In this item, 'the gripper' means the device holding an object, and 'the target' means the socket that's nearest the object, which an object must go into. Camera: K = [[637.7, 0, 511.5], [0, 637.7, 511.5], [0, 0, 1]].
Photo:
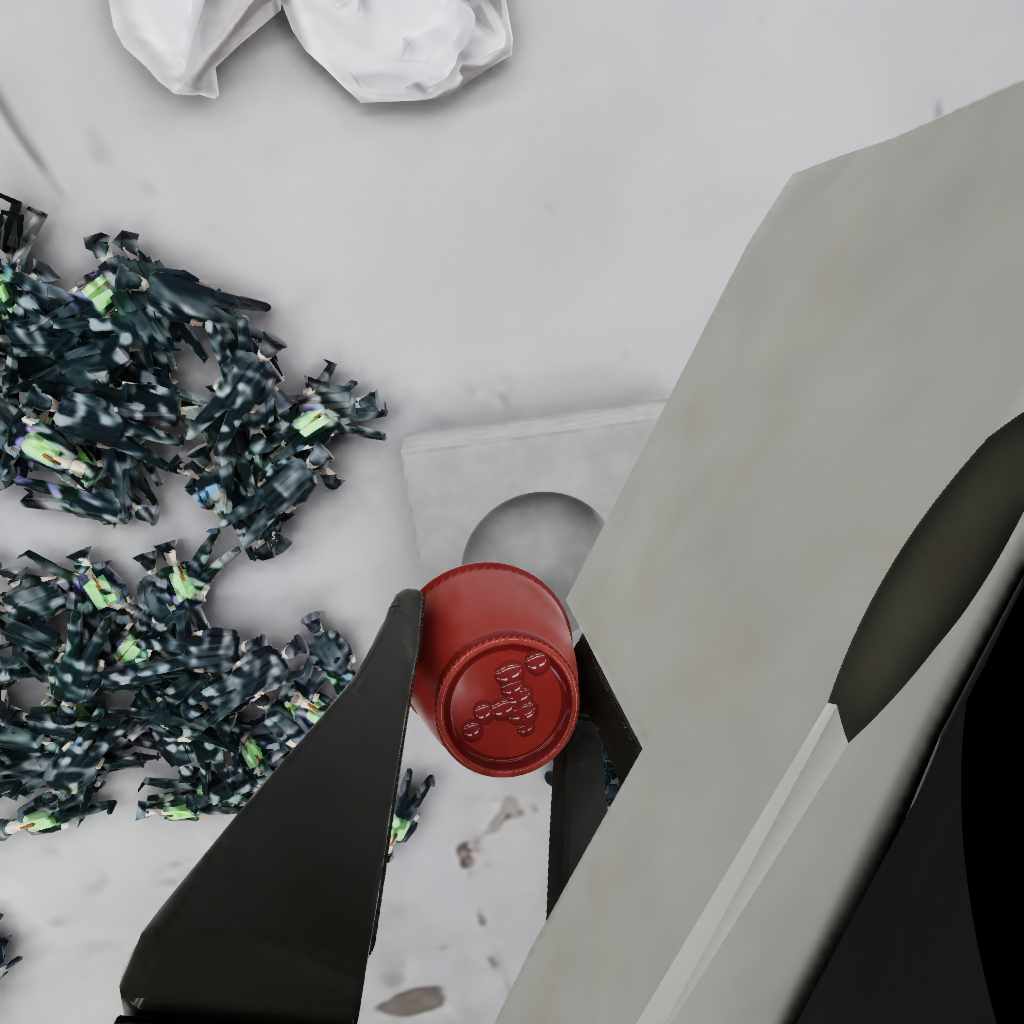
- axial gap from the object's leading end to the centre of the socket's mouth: 34.3 mm
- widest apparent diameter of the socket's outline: 159 px
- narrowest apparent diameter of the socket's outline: 146 px
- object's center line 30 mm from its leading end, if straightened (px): (498, 733)
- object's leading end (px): (484, 650)

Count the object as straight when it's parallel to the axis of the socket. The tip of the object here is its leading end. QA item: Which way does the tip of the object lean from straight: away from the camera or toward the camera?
The tip leans 9° away from the camera.

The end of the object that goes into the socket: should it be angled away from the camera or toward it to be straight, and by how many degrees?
Toward the camera, 9°
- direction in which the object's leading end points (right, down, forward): [-0.17, -0.10, 0.98]
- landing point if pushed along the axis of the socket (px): (474, 589)

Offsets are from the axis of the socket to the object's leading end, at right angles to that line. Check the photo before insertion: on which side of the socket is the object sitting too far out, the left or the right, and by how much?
The left, 18.7 mm

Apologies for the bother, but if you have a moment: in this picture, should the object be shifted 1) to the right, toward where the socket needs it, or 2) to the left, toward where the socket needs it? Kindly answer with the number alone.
1

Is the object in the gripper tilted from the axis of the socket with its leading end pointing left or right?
left
